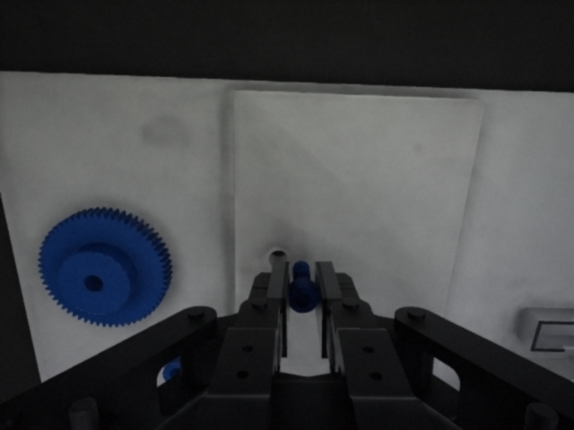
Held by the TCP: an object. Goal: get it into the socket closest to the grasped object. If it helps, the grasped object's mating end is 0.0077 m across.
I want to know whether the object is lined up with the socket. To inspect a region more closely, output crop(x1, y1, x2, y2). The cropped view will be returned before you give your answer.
crop(230, 210, 350, 330)
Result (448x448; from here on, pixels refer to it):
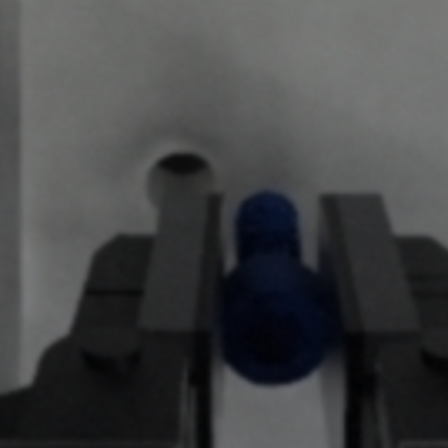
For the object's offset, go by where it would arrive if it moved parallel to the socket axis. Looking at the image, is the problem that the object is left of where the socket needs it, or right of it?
It's right of it.
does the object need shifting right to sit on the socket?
no
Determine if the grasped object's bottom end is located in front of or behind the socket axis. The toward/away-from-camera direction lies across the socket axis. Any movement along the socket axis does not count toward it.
behind
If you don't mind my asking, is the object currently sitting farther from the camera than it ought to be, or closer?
farther
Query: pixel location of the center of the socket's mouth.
(182, 187)
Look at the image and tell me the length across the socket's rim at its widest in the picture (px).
72
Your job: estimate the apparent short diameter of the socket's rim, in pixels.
65
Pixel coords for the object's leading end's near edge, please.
(265, 190)
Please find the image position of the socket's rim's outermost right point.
(218, 185)
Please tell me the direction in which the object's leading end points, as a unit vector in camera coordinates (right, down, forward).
[0.00, -0.35, 0.94]
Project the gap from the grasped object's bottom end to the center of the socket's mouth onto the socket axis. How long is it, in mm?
4 mm
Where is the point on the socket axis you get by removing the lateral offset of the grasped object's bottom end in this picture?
(181, 202)
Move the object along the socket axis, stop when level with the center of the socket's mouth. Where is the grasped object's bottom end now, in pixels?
(264, 203)
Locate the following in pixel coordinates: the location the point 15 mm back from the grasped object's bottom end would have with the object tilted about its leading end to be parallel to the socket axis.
(272, 278)
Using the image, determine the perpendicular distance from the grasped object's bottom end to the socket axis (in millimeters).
11
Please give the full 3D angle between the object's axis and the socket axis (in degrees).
2
